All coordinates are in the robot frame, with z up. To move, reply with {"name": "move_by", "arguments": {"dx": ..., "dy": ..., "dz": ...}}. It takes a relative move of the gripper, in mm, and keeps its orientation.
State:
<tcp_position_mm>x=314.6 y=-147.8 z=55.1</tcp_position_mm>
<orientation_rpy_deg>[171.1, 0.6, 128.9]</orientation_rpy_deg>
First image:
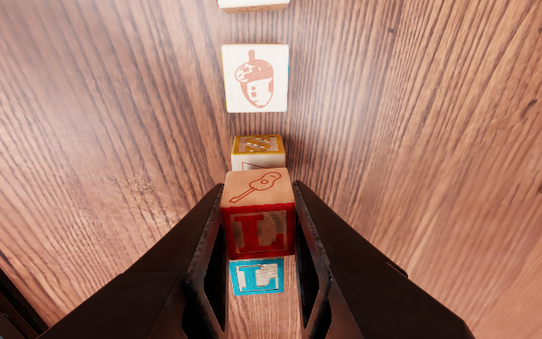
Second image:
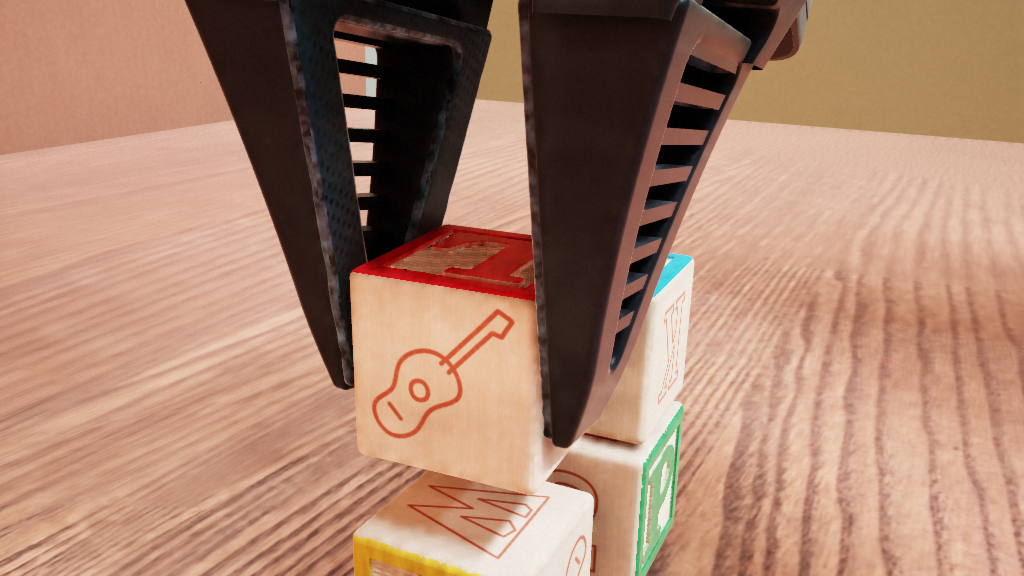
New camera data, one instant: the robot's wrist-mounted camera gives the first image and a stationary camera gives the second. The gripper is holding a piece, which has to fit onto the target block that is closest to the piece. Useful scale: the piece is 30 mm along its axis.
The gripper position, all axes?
x=314.6 y=-147.8 z=55.1

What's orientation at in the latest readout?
[171.1, 0.6, 128.9]

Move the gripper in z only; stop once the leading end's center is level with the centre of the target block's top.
{"name": "move_by", "arguments": {"dx": 0.0, "dy": 0.0, "dz": -13.2}}
